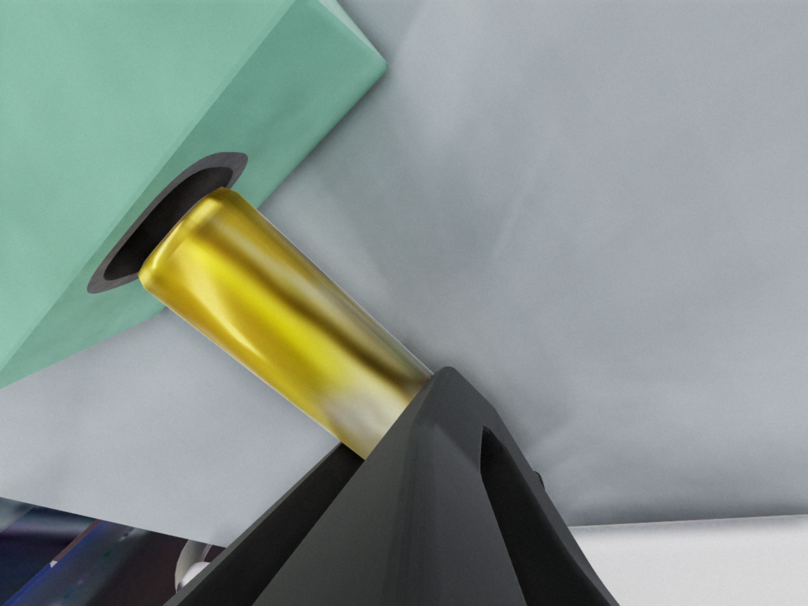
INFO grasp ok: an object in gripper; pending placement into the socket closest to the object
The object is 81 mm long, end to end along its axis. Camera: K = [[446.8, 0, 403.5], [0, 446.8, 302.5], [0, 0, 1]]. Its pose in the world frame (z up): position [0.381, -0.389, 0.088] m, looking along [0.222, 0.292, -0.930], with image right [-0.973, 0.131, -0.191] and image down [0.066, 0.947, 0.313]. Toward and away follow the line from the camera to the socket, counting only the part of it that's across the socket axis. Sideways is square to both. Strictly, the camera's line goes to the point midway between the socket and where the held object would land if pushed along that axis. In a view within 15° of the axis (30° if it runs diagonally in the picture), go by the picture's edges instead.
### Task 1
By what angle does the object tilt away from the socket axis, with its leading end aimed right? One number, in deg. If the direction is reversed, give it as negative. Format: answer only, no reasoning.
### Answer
-7
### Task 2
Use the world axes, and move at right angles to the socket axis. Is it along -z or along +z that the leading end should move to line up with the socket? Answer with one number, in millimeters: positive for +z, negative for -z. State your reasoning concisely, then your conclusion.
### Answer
Move right ≈ -0.4 mm, along [-0.67, -0.46, -0.58]
Move to the far side ≈ -0.1 mm, along [0.48, 0.33, -0.82]
z: -0.4 × -0.58 + -0.1 × -0.82 = 0.3 mm
Final answer: +0.3
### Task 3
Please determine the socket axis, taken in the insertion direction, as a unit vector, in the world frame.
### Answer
[0.56, -0.83, 0.00]
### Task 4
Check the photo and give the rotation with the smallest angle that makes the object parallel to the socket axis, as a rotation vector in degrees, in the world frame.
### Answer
[10, 7, 0]
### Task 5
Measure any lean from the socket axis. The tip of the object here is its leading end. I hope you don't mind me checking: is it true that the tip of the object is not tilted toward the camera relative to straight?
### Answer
No
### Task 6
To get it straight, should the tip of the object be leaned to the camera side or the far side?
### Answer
Lean it 10° to the far side.
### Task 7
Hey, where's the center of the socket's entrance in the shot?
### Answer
[169, 225]
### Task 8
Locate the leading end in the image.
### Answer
[176, 229]
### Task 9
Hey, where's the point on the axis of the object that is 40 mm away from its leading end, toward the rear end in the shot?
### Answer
[365, 389]
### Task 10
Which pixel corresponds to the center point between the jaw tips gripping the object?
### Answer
[422, 419]
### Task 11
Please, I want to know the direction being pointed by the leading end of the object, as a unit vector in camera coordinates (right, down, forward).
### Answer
[-0.68, -0.66, -0.32]
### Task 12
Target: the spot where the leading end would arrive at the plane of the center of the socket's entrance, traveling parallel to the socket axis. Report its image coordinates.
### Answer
[171, 223]
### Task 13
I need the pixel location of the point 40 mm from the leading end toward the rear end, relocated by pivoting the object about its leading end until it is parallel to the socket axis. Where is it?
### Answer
[354, 419]
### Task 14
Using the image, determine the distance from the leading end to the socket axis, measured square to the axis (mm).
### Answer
0.4 mm
